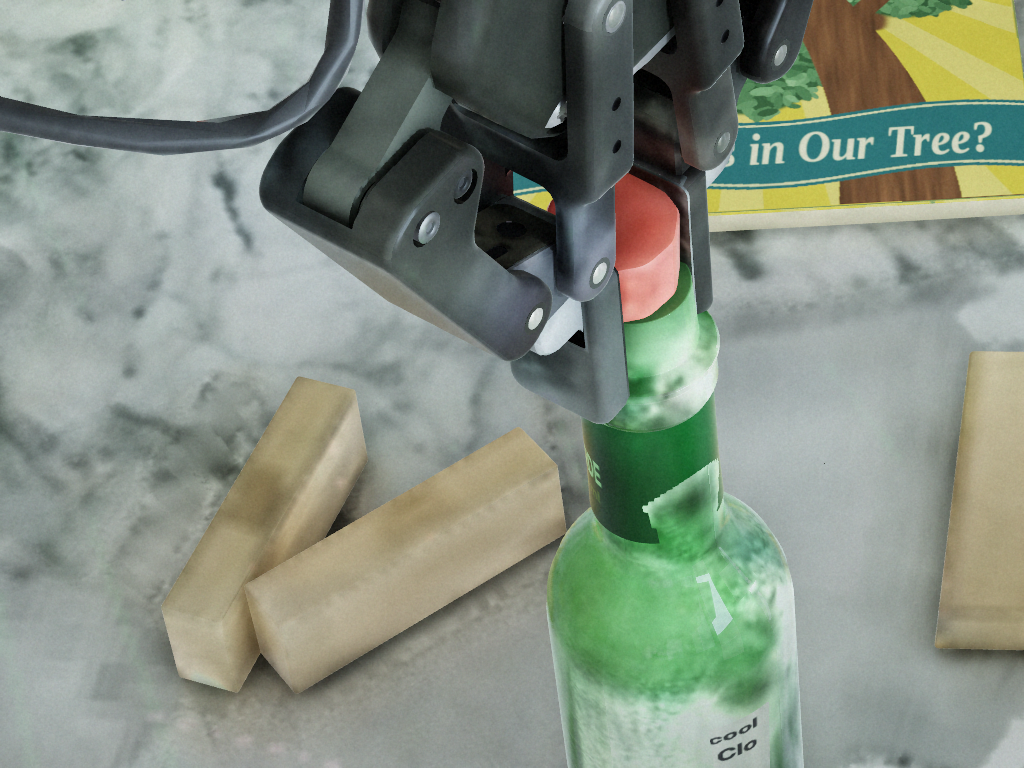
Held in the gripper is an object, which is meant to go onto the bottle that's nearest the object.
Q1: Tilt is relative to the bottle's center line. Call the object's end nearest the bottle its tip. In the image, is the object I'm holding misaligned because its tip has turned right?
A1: No
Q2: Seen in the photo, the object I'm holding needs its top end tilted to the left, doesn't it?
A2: Yes
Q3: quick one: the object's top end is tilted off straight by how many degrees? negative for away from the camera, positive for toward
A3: +4°
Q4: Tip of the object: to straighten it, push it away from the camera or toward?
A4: Toward
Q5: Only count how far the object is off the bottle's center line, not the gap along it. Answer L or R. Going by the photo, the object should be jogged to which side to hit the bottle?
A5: R
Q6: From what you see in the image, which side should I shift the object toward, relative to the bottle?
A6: The right
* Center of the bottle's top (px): (634, 282)
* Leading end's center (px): (612, 273)
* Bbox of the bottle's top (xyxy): [576, 242, 691, 324]
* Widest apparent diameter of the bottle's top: 116 px
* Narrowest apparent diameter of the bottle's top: 82 px
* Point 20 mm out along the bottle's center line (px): (625, 202)
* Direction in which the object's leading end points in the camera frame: [0.03, 0.62, 0.78]
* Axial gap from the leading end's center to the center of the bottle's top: 0.2 cm
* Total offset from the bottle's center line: 0.4 cm
